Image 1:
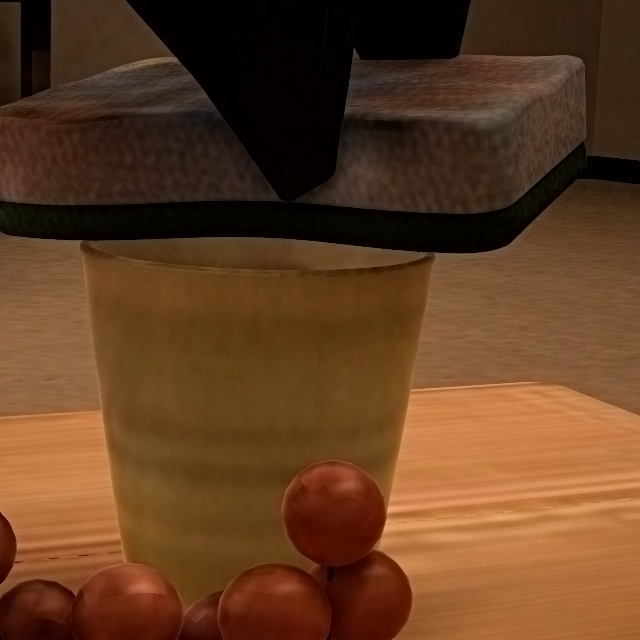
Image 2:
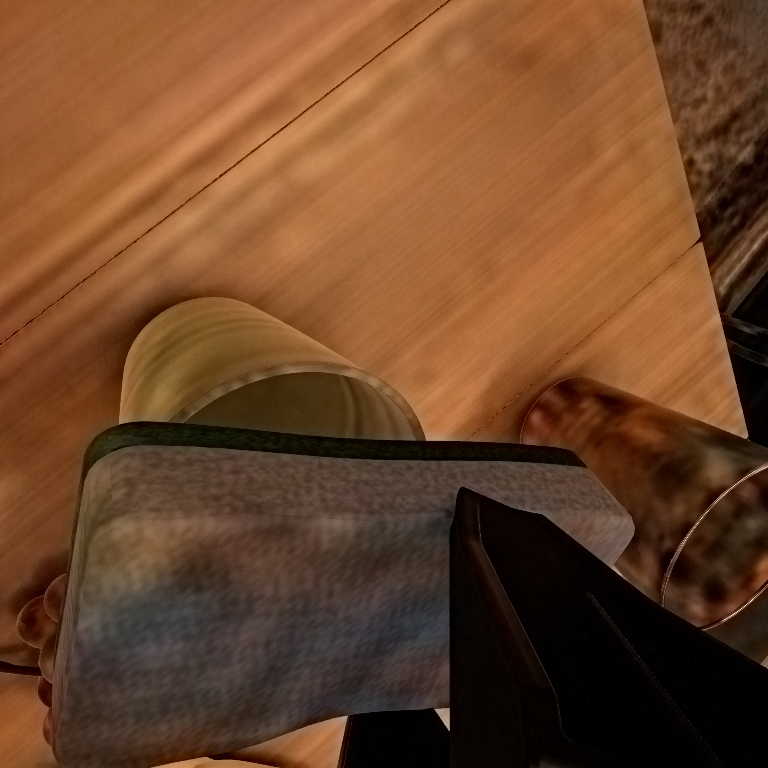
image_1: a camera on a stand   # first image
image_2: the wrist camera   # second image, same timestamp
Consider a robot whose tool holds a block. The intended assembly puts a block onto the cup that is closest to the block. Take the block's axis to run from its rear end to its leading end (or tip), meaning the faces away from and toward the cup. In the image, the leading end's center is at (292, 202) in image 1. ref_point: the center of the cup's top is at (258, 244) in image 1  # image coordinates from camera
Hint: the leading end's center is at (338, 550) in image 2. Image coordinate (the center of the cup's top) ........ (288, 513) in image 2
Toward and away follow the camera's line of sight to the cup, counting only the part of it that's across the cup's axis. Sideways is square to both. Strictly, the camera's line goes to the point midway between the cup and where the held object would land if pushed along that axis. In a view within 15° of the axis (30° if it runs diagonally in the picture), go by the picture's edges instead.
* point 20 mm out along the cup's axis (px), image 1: (260, 152)
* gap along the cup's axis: 10.2 mm
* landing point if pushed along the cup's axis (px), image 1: (290, 250)
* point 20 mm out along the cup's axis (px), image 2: (319, 567)

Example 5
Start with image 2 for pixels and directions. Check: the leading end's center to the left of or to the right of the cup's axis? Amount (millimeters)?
right, 5.3 mm

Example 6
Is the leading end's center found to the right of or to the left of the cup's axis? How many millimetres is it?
right, 5.3 mm

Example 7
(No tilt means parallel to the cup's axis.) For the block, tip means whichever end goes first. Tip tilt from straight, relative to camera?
6.2° toward the camera.

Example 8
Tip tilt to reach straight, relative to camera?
6.2° away from the camera.

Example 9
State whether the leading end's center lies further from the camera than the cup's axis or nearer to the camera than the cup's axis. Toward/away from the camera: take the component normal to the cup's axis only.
further

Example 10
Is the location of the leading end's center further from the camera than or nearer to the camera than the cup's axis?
further

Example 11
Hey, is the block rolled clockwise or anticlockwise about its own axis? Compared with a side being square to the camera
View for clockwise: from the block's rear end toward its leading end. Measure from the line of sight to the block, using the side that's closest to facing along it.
clockwise
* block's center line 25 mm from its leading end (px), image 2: (374, 641)
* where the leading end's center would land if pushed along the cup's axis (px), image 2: (321, 524)
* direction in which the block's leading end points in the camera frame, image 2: [-0.35, -0.56, 0.75]
